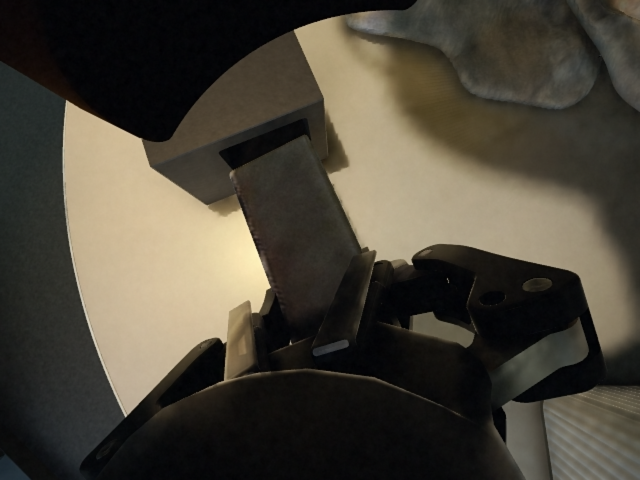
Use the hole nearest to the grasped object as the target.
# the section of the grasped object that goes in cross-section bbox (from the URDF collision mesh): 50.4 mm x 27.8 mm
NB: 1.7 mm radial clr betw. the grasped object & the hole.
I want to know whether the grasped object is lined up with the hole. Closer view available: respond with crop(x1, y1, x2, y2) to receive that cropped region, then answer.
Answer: crop(90, 80, 400, 390)
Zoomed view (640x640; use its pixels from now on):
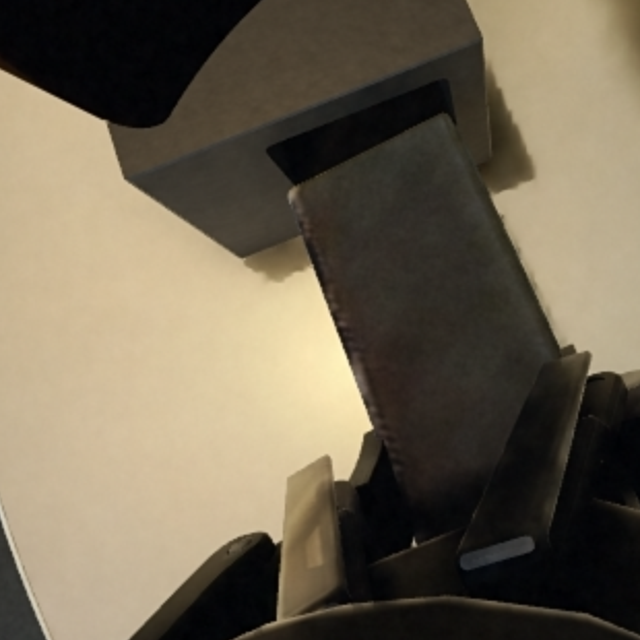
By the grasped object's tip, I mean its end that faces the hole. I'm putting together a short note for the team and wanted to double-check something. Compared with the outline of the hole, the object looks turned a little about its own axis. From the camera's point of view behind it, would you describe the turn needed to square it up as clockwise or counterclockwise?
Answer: Clockwise
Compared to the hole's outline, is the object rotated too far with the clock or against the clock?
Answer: against
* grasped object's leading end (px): (380, 168)
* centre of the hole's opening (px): (368, 138)
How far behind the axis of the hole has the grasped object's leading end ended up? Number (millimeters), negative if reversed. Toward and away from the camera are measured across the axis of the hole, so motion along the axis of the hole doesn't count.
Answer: 0
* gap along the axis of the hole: 10 mm
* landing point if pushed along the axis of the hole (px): (368, 137)
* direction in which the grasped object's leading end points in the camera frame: [-0.38, -0.89, 0.25]
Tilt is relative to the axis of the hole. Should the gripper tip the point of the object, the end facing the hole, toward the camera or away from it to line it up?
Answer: Toward the camera
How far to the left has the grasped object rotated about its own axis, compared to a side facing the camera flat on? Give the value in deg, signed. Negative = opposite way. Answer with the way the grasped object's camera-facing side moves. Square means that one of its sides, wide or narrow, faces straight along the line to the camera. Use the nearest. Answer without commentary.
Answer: 10
